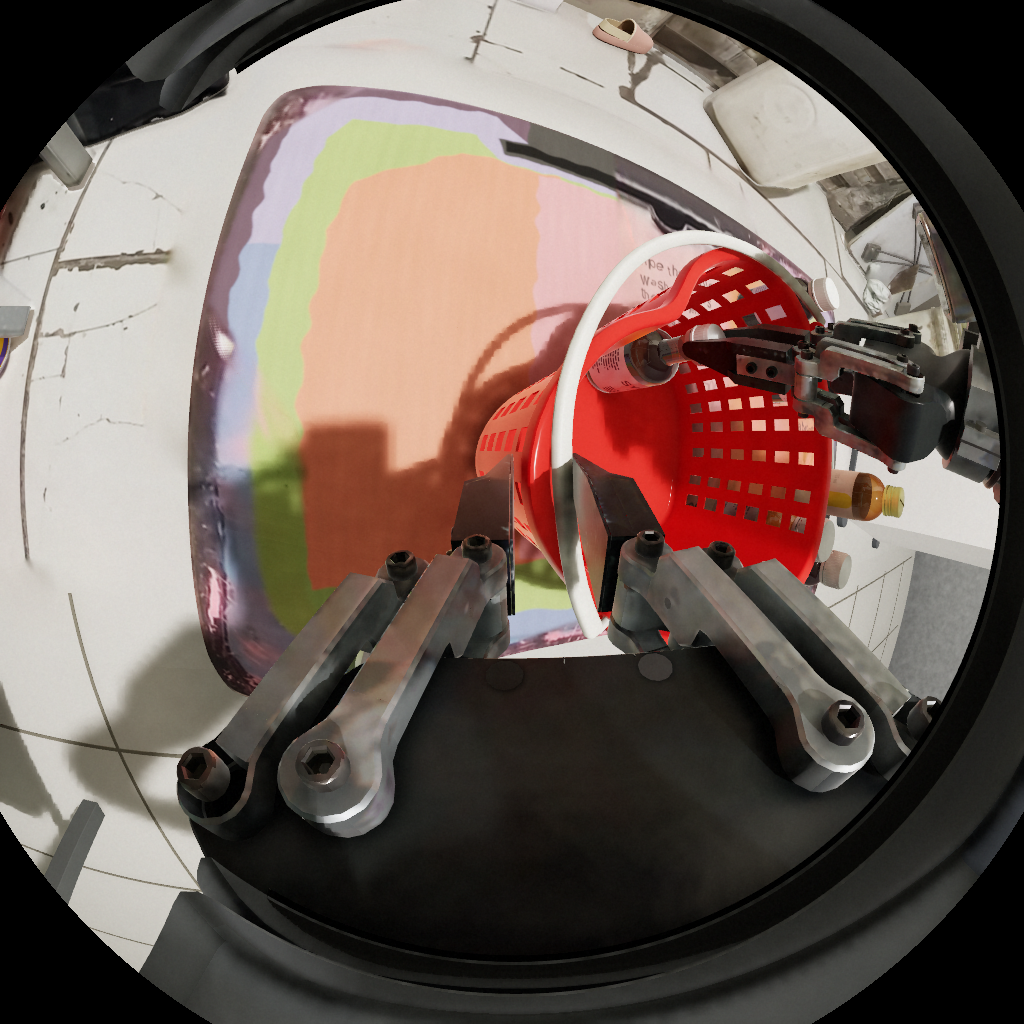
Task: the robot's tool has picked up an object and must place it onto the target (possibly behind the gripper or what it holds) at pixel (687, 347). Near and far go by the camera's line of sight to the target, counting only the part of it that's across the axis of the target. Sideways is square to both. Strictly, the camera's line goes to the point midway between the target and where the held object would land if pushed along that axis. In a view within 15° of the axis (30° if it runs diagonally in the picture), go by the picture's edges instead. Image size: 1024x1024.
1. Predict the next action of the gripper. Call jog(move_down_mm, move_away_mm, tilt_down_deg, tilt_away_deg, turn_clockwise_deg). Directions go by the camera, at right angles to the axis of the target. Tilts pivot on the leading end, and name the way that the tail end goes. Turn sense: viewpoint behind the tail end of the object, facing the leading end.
jog(-1.0, -4.4, 1, -8, 0)
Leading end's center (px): (695, 347)
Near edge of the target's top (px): (678, 349)
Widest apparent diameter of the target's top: 26 px
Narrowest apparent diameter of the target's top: 17 px
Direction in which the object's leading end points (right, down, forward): [-0.48, -0.07, 0.87]
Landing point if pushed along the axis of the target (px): (692, 348)
